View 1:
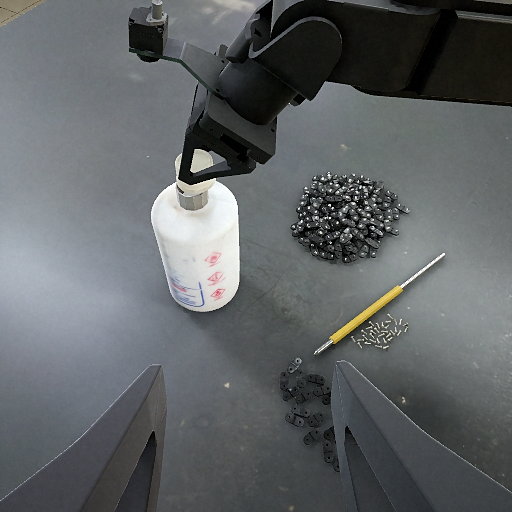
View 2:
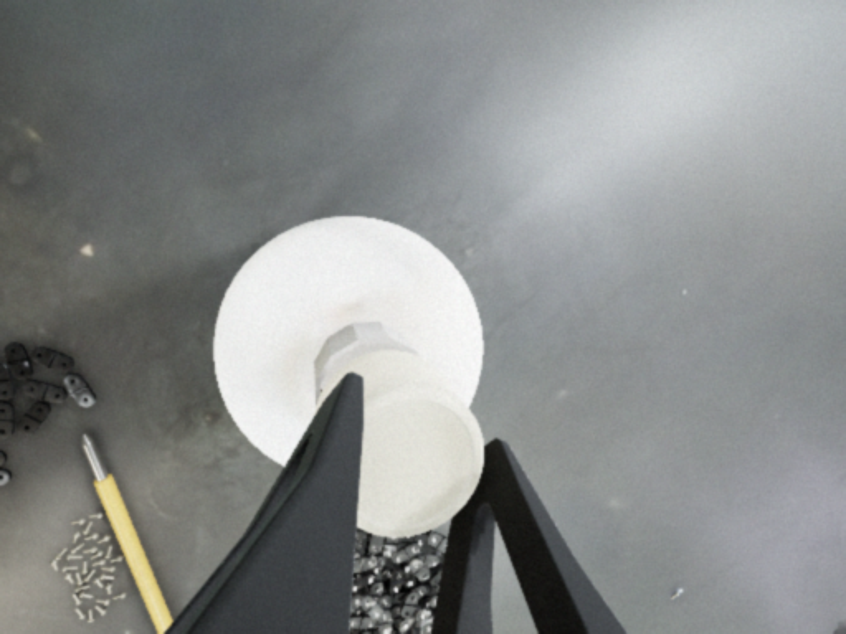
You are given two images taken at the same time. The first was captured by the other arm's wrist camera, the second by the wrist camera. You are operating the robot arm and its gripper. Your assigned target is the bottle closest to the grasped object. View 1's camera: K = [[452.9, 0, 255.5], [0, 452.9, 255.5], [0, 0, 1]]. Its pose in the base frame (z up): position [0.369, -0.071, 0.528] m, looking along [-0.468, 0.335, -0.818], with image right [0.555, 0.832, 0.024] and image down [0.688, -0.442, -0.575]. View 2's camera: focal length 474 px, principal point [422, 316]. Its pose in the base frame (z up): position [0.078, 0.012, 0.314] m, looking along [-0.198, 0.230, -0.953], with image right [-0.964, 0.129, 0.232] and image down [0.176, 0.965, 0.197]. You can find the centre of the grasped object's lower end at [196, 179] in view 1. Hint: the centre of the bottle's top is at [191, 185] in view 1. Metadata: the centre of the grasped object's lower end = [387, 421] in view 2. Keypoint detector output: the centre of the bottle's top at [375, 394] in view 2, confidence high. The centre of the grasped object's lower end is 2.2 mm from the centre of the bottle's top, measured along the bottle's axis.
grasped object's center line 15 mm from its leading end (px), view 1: [195, 168]
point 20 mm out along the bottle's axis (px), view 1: [189, 171]

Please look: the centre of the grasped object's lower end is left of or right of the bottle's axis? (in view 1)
right
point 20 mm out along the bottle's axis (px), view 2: [386, 425]
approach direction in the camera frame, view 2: [-0.23, -0.20, 0.95]
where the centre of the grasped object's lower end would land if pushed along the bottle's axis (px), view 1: [196, 181]
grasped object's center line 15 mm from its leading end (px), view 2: [399, 445]
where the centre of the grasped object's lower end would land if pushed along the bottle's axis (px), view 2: [386, 417]

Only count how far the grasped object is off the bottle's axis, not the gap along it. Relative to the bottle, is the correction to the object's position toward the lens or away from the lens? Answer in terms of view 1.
Toward the lens

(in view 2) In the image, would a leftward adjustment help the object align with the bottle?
Yes

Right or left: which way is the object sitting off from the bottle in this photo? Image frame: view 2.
right
